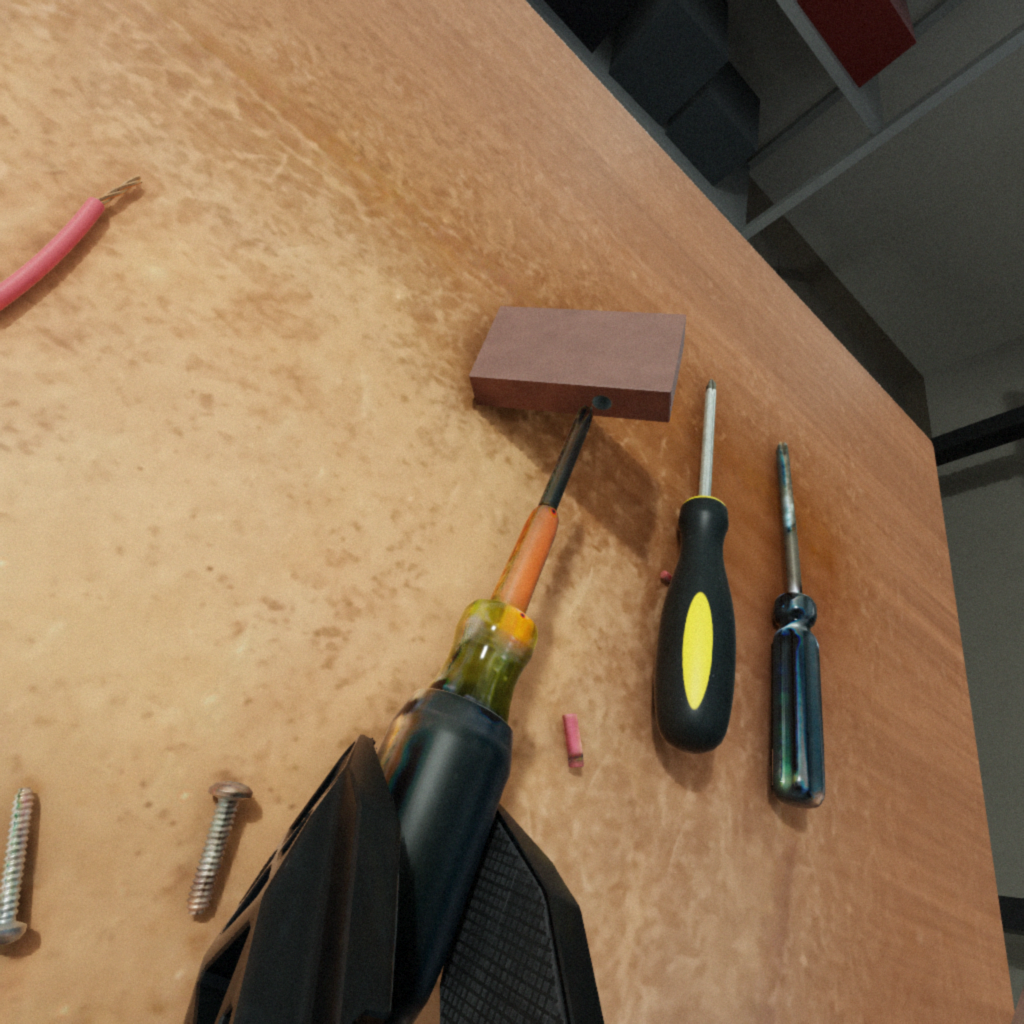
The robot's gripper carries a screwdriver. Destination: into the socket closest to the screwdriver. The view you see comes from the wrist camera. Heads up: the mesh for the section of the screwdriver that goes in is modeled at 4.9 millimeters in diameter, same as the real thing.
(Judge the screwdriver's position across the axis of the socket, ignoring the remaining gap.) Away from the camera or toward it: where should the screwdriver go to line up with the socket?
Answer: Away from it
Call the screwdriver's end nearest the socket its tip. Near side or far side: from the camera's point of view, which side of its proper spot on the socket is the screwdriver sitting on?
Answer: Near side
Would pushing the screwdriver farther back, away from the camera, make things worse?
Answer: No
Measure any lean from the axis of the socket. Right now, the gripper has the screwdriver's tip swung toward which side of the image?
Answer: Right
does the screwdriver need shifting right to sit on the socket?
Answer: yes
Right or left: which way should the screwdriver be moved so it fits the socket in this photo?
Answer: right
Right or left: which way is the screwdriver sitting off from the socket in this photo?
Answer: left
